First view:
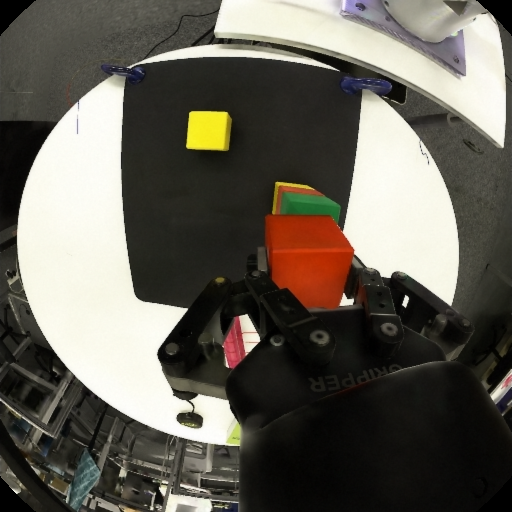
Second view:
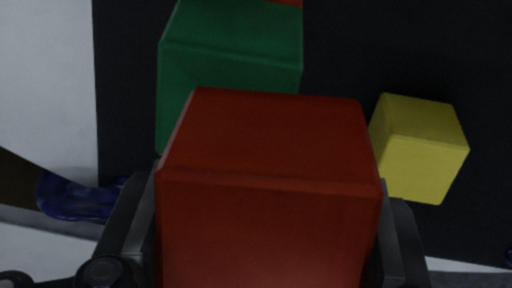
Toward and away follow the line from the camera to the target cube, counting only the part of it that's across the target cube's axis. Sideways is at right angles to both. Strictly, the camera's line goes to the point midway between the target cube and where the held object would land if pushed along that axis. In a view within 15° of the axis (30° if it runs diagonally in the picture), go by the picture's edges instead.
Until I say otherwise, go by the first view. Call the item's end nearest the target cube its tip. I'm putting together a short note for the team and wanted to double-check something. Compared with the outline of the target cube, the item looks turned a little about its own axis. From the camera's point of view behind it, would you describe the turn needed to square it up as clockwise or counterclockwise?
Clockwise
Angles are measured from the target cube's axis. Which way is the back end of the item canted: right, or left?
It's canted left.
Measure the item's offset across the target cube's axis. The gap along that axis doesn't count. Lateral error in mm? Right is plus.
-17 mm
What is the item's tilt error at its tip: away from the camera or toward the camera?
The tip is off by 7.8° toward the camera.
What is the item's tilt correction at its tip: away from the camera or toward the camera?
The tip needs 7.8° away from the camera.
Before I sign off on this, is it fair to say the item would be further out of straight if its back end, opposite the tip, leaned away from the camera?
Yes
